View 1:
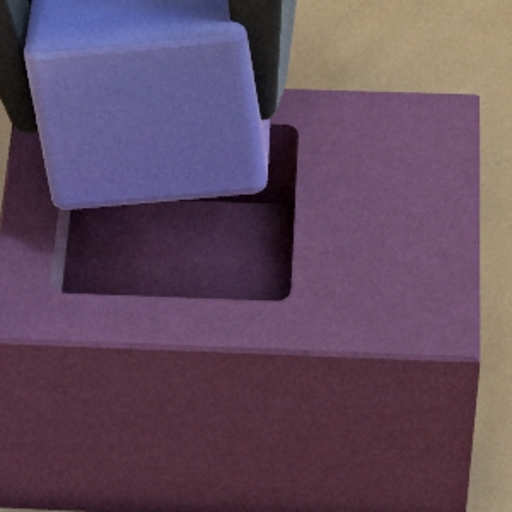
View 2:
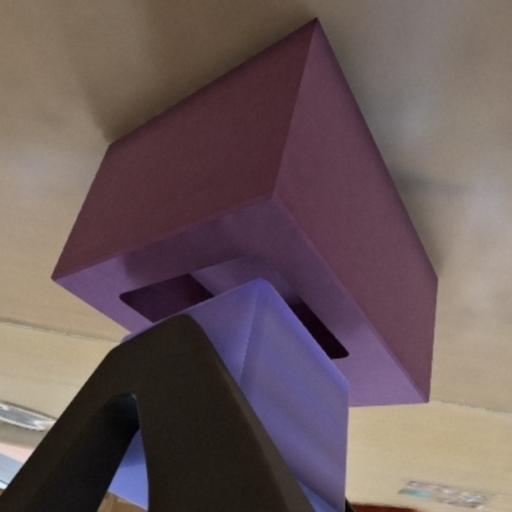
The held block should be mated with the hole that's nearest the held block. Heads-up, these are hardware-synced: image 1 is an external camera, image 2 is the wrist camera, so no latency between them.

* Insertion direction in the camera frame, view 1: [0.07, 0.67, 0.74]
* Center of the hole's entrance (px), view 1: x=176, y=207
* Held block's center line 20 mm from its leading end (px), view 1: x=145, y=16
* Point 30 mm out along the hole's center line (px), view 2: x=197, y=481
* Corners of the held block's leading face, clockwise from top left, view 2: x=120, y=333, x=265, y=269, x=352, y=382, x=222, y=415
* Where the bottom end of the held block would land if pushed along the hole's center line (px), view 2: x=249, y=318
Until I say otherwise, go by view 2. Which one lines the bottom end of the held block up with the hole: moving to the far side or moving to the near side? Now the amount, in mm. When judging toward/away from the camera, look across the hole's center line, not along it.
Far side, 4.2 mm
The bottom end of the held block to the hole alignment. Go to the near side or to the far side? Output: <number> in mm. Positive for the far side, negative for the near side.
4.2
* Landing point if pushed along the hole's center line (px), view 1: x=166, y=184
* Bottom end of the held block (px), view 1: x=165, y=141
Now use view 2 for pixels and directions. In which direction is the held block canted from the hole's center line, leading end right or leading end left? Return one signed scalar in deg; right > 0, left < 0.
-1.2
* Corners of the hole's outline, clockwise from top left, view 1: x=69, y=117, x=299, y=124, x=290, y=301, x=49, y=292
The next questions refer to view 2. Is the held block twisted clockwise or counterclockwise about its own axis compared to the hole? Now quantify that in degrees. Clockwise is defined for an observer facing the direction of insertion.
Counterclockwise, 1.3°
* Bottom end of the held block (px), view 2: x=239, y=358
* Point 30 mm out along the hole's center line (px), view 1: x=175, y=43
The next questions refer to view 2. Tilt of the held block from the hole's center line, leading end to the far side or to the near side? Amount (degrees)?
Far side, 12.5°
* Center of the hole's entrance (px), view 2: x=236, y=327
